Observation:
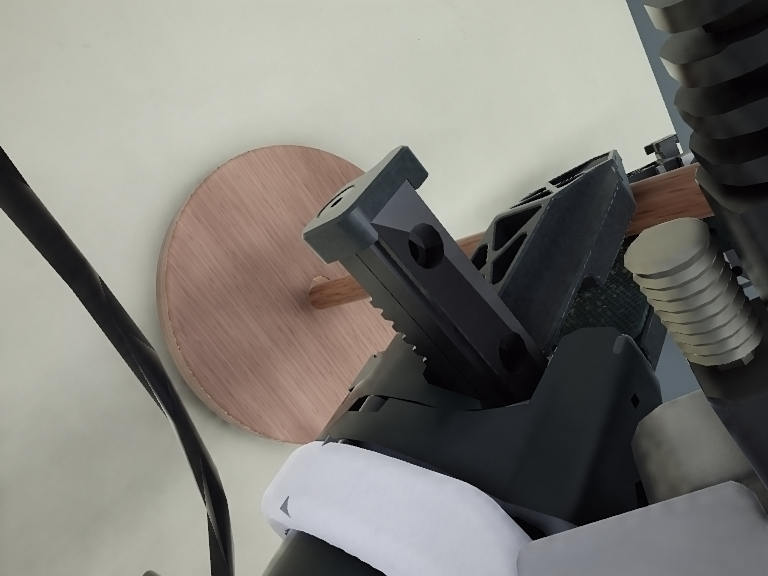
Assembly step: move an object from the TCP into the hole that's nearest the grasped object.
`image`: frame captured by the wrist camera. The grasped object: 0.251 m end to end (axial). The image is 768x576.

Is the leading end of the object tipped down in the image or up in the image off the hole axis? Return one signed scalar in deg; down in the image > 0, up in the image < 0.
0
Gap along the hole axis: 8 mm
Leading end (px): [319, 297]

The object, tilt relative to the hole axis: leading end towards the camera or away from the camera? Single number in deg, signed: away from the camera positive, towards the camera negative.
1
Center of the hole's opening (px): [322, 288]
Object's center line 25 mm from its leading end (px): [348, 289]

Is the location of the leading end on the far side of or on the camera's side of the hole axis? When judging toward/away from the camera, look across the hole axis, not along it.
Camera's side

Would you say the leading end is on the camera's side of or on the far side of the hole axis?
Camera's side
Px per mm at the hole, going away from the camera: 1.7
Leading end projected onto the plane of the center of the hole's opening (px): [310, 299]
